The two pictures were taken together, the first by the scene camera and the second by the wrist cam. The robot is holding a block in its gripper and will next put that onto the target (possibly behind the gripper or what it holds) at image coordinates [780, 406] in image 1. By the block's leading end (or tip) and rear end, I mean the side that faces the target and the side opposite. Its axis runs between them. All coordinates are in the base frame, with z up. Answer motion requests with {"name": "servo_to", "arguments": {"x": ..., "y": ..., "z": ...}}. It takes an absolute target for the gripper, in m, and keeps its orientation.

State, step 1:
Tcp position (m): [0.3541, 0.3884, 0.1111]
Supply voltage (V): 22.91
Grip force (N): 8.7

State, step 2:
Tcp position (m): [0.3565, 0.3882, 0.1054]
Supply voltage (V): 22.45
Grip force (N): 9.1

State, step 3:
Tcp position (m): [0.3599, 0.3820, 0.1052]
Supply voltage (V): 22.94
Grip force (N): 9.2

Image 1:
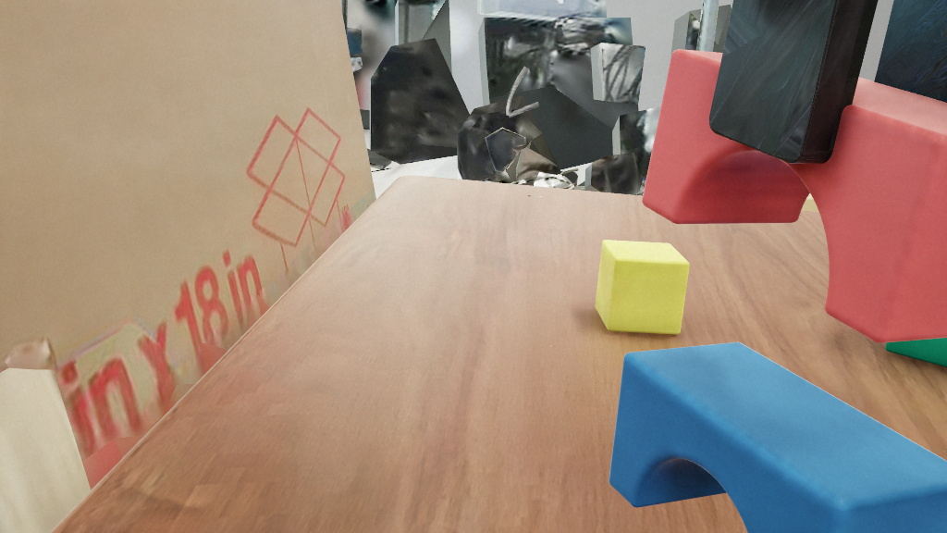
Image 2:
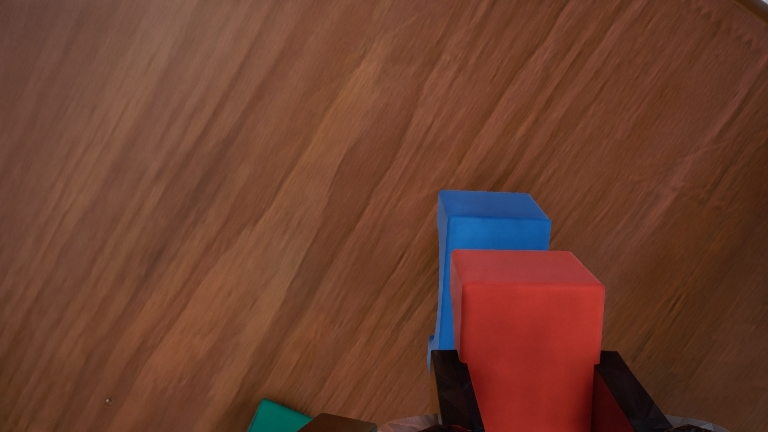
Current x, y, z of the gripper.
[0.3599, 0.3820, 0.1052]

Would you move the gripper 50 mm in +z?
{"name": "servo_to", "arguments": {"x": 0.3599, "y": 0.3820, "z": 0.1552}}
